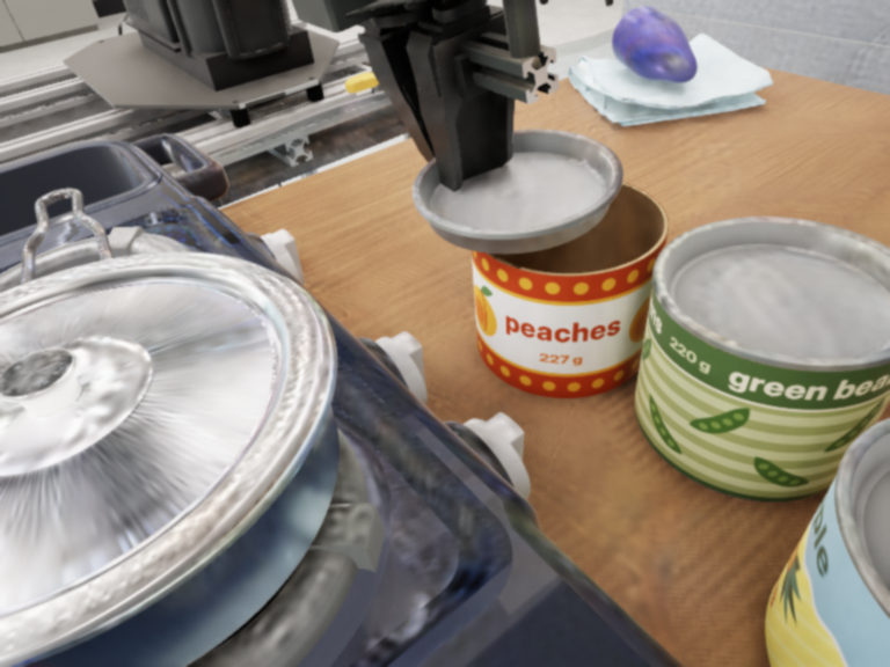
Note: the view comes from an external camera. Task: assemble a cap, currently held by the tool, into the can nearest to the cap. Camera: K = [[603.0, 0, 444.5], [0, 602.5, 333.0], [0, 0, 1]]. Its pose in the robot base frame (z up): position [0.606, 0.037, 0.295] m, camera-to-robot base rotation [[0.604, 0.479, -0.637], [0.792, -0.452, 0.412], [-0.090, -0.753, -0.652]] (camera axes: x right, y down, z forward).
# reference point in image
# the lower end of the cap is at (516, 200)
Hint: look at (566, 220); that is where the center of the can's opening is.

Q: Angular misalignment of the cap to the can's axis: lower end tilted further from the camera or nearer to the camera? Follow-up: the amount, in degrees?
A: Further, 2 degrees

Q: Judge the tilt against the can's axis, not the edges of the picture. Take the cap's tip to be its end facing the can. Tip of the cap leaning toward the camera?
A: No

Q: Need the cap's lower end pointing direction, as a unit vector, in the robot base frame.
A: [0.02, 0.06, -1.00]

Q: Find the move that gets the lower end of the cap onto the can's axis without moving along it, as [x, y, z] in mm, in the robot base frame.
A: [9.6, 13.8, 0.0]

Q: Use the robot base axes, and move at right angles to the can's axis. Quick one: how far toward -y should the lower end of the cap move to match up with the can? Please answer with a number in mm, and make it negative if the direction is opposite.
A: -14

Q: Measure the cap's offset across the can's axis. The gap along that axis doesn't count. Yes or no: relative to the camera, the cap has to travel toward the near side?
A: No

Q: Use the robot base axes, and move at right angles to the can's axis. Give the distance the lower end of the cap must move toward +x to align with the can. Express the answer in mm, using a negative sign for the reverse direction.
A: 10

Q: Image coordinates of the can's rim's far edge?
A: (565, 176)

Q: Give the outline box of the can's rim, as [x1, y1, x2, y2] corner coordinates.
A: [473, 177, 664, 274]

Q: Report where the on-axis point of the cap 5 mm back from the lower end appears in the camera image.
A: (515, 187)

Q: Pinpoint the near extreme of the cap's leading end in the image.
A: (512, 254)

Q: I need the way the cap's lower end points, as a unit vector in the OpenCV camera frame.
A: [0.15, 0.73, 0.66]

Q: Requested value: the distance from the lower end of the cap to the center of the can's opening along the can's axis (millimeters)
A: 9 mm

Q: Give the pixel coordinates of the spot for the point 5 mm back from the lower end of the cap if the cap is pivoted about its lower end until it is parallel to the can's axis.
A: (516, 186)

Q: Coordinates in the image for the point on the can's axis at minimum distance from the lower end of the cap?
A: (568, 195)
